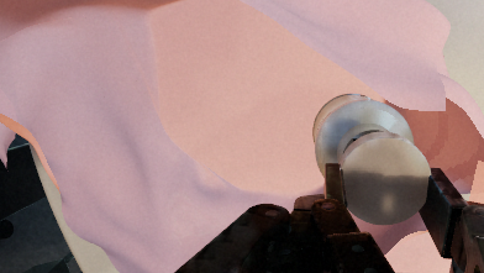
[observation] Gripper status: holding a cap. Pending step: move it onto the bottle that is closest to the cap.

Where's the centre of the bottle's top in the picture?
(373, 160)
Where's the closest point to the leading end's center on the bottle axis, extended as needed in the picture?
(379, 168)
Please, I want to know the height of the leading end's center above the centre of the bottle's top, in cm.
1.6 cm
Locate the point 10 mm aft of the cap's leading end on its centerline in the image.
(384, 181)
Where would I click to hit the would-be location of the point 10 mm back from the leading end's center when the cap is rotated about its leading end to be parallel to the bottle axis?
(386, 180)
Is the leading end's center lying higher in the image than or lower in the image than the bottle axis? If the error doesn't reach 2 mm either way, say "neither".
lower
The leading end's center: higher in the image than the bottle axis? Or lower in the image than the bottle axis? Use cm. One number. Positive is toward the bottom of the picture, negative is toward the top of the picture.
0.2
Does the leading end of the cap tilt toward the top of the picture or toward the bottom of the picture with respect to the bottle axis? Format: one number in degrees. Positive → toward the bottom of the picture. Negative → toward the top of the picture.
-1.6
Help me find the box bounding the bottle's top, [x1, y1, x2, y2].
[342, 130, 404, 190]
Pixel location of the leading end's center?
(381, 174)
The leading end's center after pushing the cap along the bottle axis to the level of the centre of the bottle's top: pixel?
(374, 165)
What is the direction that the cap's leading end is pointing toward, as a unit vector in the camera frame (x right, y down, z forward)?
[0.05, -0.22, 0.97]
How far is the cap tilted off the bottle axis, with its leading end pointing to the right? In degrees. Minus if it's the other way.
5.1
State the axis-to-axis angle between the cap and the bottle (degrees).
5.3°
